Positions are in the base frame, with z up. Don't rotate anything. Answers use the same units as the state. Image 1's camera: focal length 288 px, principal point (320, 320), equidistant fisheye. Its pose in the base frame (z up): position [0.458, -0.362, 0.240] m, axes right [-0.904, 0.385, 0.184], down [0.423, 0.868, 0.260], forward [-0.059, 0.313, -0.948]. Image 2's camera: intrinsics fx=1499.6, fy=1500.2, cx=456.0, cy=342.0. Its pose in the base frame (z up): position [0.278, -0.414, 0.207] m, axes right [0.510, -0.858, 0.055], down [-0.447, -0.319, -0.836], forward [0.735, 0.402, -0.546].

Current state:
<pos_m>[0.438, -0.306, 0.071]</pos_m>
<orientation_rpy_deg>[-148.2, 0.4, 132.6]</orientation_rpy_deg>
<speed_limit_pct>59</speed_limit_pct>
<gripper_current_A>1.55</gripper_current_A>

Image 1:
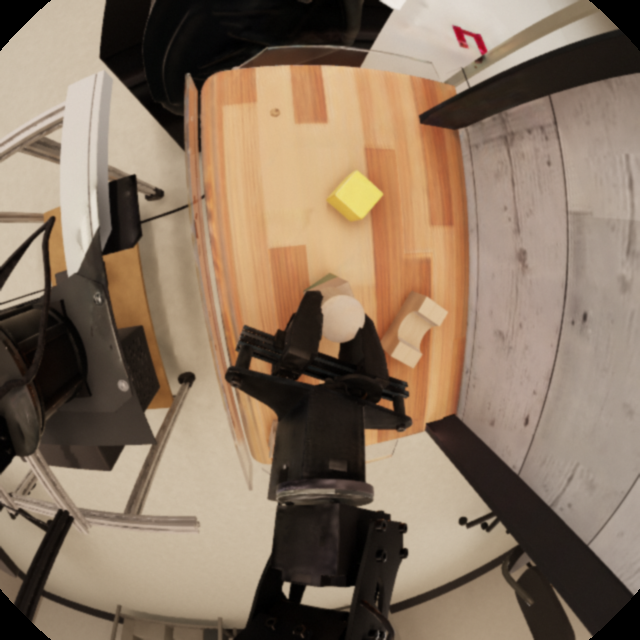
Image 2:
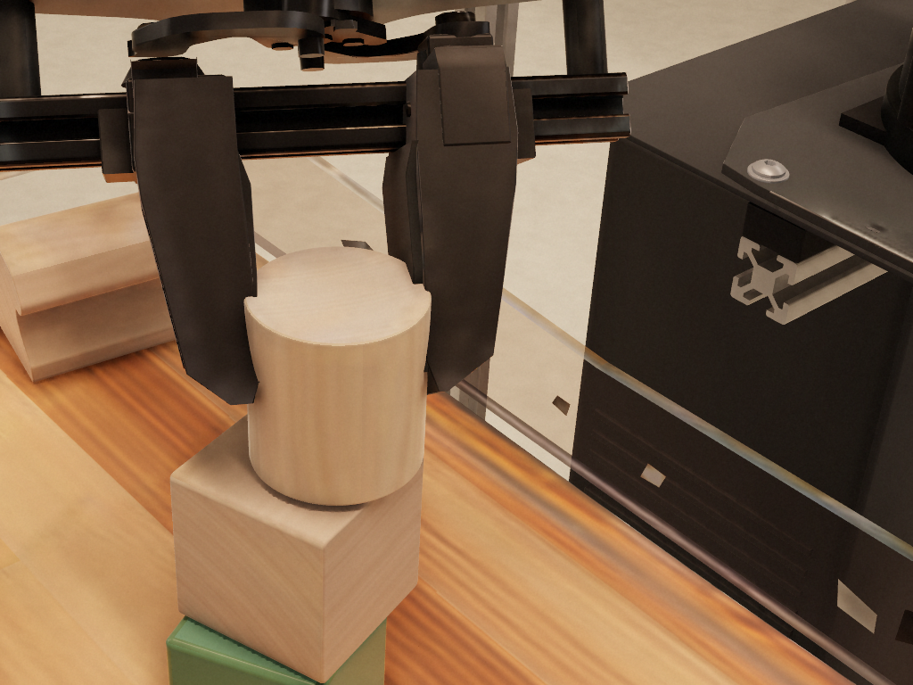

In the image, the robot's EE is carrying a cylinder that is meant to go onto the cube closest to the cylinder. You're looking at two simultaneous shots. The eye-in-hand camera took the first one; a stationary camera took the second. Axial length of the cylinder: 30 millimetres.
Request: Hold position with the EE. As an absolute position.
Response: [0.438, -0.306, 0.071]
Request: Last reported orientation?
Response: [-148.2, 0.4, 132.6]
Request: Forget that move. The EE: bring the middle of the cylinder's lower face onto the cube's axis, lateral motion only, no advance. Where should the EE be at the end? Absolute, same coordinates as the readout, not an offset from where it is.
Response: [0.434, -0.302, 0.071]
